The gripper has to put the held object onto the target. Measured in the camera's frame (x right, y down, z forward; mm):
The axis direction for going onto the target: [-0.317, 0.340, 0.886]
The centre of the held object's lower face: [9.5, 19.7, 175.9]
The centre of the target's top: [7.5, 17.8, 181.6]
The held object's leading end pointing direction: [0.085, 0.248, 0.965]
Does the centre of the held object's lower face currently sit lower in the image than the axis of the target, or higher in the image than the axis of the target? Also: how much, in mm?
lower, 4 mm
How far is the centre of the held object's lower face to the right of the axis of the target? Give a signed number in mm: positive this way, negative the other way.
0
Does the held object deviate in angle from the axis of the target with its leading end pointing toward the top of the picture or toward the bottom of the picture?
up
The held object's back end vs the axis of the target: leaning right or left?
left
